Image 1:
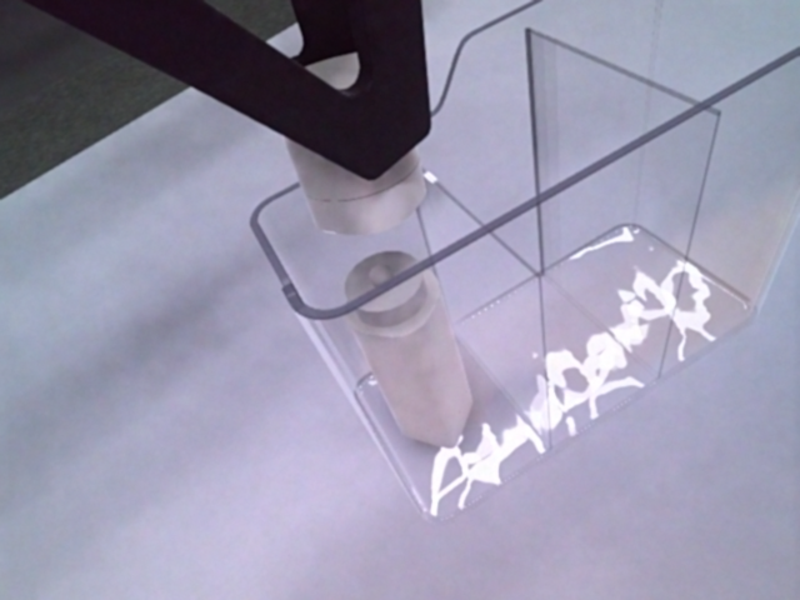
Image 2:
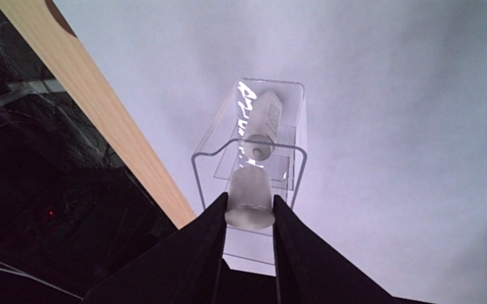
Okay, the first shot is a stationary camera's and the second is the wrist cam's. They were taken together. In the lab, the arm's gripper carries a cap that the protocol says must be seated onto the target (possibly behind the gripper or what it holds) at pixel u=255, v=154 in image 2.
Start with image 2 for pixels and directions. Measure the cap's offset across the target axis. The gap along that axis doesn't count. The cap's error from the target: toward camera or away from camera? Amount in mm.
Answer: Away from camera, 3.1 mm.
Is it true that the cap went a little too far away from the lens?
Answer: Yes
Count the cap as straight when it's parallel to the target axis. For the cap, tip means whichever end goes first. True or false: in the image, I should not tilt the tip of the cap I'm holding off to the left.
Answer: True
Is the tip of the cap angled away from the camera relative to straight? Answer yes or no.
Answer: no
